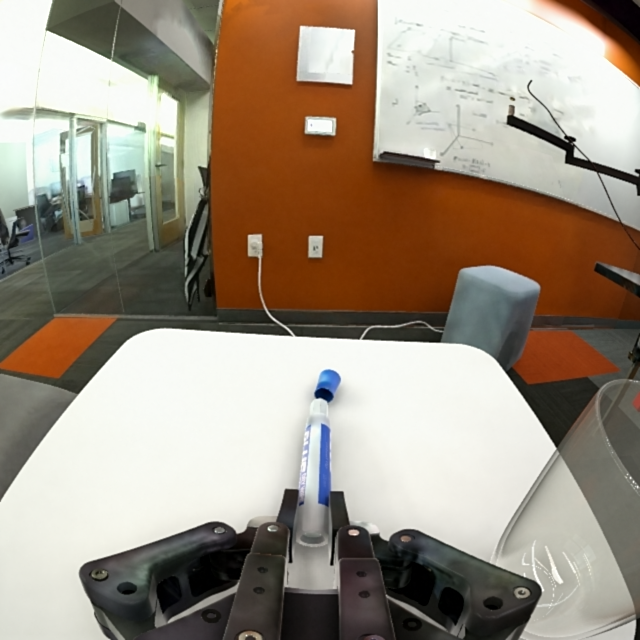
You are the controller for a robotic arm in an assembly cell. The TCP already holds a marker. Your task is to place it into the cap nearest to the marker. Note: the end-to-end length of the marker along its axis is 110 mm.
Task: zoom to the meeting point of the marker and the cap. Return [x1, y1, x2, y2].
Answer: [270, 360, 370, 460]
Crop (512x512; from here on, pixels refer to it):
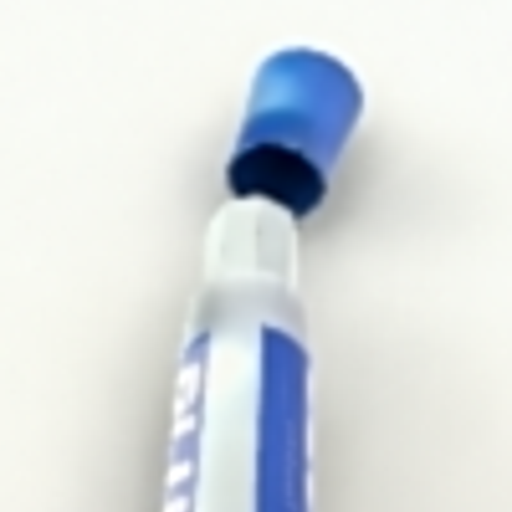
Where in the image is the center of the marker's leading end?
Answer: [252, 232]
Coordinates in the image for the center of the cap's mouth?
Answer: [275, 180]
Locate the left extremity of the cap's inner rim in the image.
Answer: [231, 164]
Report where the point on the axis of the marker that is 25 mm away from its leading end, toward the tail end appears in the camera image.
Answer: [246, 344]
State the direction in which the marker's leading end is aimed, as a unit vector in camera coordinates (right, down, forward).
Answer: [0.03, -0.36, 0.93]
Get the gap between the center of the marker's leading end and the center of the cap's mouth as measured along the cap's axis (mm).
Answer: 17.1
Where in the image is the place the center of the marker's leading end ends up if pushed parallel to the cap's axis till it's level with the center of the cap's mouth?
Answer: [279, 161]
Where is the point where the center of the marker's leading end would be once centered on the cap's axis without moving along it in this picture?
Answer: [248, 251]
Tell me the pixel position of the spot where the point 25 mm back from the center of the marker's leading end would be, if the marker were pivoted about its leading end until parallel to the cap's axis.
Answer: [207, 350]
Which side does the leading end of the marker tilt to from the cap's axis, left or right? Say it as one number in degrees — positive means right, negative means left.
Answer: -10
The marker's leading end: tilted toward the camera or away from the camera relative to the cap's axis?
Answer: away
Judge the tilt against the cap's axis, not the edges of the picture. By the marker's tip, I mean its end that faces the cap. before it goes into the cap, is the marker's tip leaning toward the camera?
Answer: no
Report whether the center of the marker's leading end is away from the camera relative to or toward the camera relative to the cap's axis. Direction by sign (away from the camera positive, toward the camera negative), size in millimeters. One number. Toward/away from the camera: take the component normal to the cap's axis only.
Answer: -3.9
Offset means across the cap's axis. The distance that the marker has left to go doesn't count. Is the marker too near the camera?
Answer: Yes
